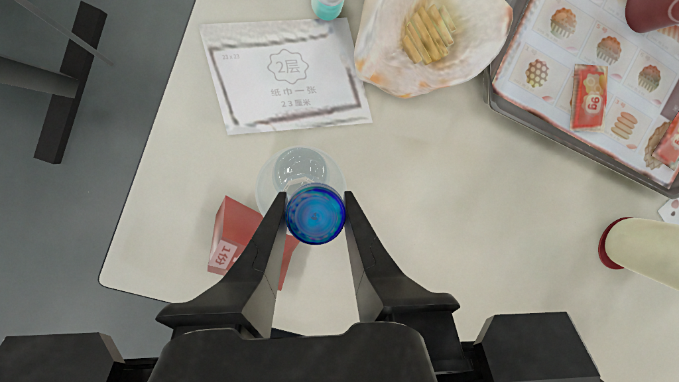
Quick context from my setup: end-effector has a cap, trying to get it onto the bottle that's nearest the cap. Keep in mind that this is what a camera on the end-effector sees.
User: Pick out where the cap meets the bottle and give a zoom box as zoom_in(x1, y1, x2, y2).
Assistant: zoom_in(230, 130, 360, 260)
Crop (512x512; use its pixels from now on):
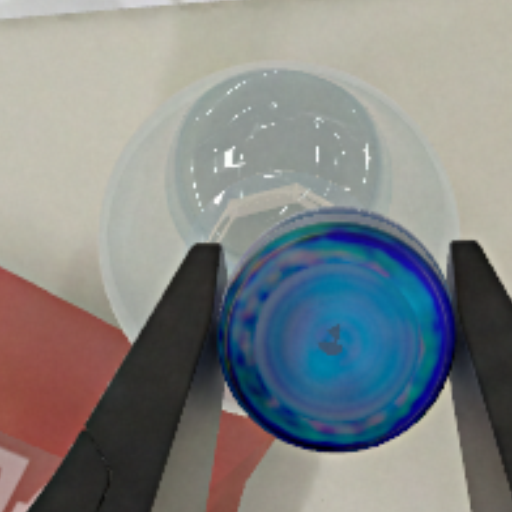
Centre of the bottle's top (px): [286, 283]
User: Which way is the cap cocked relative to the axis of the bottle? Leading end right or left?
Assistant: Right
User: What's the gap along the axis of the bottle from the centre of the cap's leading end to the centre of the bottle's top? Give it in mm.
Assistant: Unclear from nearly end-on: about 0 to 9 mm. A side view would help.
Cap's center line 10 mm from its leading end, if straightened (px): [342, 332]
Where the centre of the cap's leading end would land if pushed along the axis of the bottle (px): [335, 305]
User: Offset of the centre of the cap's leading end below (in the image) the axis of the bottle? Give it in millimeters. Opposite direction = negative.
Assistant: 3.6
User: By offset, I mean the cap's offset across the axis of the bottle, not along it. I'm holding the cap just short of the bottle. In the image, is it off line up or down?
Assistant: down
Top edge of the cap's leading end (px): [336, 204]
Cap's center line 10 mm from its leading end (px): [337, 332]
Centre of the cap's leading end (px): [338, 315]
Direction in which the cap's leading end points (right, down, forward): [-0.08, -0.17, 0.98]
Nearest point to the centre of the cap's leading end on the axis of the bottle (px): [286, 292]
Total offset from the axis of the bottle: 8.2 mm
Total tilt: 4°
